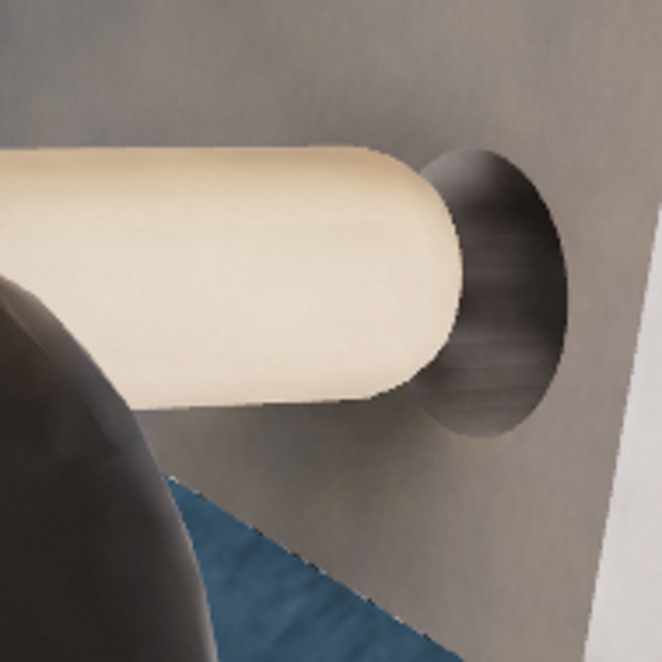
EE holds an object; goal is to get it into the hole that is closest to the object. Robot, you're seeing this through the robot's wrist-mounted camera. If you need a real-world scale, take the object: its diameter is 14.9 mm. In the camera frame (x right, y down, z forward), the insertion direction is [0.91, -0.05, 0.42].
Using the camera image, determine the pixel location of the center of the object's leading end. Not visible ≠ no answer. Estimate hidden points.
(421, 270)
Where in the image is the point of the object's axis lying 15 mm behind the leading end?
(205, 276)
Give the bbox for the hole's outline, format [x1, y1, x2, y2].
[383, 148, 567, 437]
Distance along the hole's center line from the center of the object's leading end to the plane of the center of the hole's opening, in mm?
3 mm
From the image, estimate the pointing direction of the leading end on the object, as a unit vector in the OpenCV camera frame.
[0.92, -0.03, 0.39]
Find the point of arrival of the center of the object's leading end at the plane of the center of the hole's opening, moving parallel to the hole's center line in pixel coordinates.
(466, 268)
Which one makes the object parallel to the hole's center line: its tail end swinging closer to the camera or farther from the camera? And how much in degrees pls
closer, 2°
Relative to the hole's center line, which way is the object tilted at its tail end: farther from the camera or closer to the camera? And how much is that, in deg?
farther, 2°
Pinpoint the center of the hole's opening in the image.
(471, 293)
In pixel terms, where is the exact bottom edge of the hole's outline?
(479, 438)
